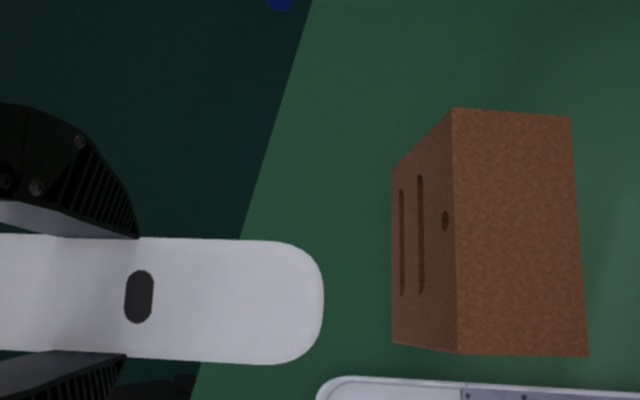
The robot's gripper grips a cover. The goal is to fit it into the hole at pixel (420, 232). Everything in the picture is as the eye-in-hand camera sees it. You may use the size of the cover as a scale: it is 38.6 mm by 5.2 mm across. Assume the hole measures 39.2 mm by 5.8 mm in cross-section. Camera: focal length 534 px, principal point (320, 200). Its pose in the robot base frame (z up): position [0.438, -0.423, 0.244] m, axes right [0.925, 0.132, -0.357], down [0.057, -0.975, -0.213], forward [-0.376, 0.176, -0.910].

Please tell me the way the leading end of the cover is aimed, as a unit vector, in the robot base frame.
[0.97, 0.09, -0.24]
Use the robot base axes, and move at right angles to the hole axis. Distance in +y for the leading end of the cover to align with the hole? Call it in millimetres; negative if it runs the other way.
23.7
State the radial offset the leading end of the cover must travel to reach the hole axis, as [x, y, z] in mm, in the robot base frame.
[-1.0, 23.7, 3.2]
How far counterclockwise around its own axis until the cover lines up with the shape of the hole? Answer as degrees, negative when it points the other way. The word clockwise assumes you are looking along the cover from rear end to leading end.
3
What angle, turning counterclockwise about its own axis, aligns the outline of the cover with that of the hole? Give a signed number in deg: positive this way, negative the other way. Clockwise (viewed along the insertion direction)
3
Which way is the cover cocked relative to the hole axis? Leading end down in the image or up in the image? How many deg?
0°
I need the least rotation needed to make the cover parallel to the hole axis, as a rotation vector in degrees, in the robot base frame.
[-1, 15, 1]
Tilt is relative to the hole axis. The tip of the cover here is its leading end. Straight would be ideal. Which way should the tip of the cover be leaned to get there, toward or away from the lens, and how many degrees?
Away from the lens, 15°
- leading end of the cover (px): (322, 304)
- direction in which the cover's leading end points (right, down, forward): [0.99, 0.02, -0.13]
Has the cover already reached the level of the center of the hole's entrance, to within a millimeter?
no
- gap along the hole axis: 30.9 mm
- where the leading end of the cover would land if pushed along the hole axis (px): (418, 307)
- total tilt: 15°
